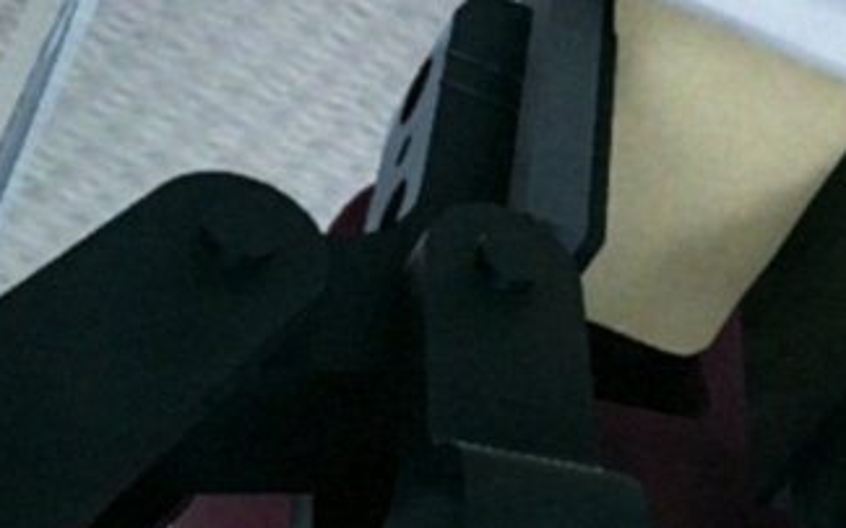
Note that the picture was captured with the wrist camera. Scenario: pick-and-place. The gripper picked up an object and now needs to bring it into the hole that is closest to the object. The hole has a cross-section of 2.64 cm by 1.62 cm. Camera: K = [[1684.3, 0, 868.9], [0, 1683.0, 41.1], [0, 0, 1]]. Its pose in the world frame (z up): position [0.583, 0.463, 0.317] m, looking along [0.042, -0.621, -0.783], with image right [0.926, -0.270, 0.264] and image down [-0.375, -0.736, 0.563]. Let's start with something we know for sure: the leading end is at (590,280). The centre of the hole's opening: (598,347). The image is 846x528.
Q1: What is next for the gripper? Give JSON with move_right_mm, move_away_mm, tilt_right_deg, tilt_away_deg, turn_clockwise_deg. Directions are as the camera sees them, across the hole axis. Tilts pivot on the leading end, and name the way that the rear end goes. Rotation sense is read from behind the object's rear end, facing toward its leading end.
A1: {"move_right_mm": 4.5, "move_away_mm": 9.8, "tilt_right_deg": -1, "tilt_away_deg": 0, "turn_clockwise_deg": -9}
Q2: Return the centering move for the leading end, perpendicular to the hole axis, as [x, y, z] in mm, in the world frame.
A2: [5.8, -6.4, -6.4]
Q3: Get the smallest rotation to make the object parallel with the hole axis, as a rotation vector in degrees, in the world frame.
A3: [-1, 1, 1]
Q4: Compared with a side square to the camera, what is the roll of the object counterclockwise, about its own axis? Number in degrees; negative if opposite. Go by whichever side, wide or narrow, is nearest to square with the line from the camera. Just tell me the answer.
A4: 19
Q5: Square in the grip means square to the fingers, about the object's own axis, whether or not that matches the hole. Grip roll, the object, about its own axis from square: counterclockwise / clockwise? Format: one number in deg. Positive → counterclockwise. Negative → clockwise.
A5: -2
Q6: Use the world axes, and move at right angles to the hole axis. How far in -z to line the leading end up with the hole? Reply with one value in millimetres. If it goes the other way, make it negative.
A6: 6
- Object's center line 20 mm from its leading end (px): (686,133)
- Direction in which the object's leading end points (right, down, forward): [-0.52, 0.76, 0.39]
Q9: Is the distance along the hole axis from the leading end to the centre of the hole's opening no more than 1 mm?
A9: No
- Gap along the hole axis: 14 mm
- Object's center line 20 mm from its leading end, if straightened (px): (683,130)
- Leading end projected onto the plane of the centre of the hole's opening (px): (532,374)
